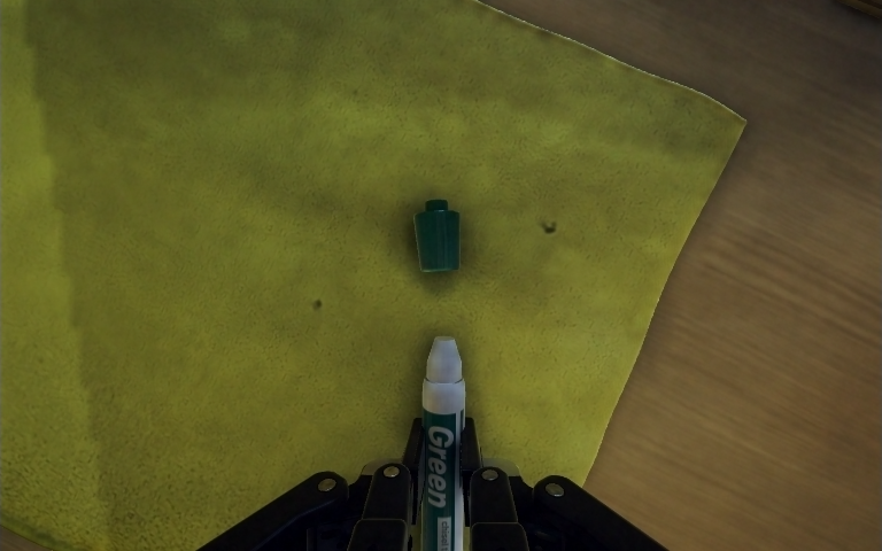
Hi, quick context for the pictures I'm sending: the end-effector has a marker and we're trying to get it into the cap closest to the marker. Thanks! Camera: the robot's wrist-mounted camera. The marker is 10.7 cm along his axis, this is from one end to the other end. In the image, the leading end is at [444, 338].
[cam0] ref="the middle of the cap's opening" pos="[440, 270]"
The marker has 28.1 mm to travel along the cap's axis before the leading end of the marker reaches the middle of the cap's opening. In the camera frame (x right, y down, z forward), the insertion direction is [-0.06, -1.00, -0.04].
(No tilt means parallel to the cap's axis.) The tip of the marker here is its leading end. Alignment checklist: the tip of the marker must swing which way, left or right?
left
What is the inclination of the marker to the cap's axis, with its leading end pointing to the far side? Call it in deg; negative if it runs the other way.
-1
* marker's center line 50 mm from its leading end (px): [443, 455]
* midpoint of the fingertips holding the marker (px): [443, 438]
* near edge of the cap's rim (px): [440, 271]
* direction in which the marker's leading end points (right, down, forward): [0.01, -1.00, -0.05]
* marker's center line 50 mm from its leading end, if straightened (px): [451, 456]
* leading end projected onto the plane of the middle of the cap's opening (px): [440, 270]
